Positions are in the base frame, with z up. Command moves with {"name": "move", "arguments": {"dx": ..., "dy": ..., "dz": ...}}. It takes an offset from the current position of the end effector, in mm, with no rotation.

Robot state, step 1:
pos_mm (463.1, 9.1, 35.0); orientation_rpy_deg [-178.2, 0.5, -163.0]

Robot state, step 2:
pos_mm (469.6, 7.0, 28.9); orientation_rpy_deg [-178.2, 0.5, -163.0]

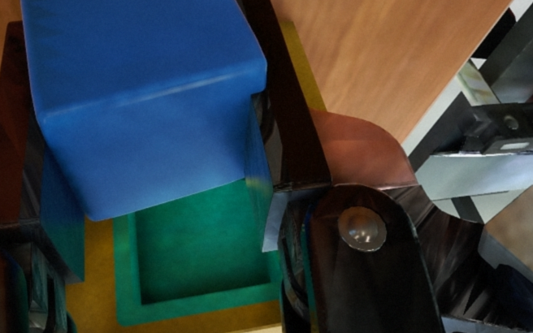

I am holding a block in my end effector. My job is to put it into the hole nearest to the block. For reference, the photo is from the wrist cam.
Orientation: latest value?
[-178.2, 0.5, -163.0]
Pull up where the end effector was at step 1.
(463.1, 9.1, 35.0)
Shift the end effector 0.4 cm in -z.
{"name": "move", "arguments": {"dx": 0.0, "dy": 0.0, "dz": -4.0}}
